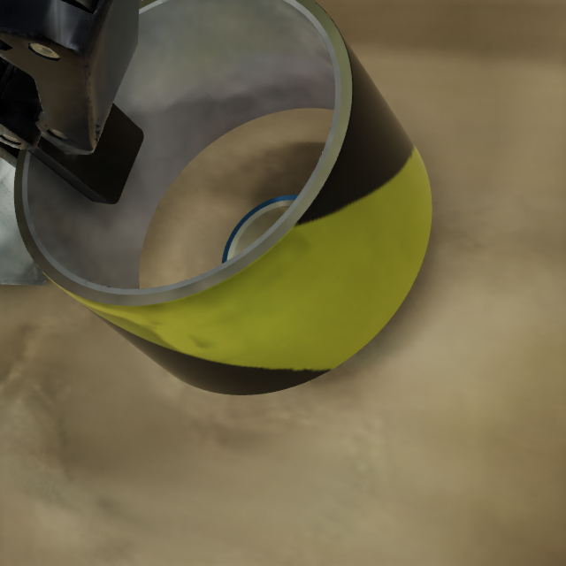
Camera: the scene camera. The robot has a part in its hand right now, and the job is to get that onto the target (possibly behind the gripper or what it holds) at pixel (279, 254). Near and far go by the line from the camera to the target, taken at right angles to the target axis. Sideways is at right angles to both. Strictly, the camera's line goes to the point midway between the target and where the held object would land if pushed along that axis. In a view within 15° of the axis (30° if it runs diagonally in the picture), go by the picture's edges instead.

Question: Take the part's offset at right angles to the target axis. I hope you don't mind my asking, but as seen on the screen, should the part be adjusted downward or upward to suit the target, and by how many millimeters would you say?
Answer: Downward, 1.7 mm

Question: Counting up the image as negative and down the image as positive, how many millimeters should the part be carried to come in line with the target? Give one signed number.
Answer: +1.7 mm

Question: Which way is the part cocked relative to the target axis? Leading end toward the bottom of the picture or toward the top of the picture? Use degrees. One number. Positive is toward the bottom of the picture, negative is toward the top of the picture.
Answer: 3
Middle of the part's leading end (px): (272, 238)
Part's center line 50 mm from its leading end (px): (179, 137)
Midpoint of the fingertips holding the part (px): (100, 164)
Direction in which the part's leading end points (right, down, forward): [0.41, 0.43, 0.80]
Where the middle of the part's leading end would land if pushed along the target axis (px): (282, 248)
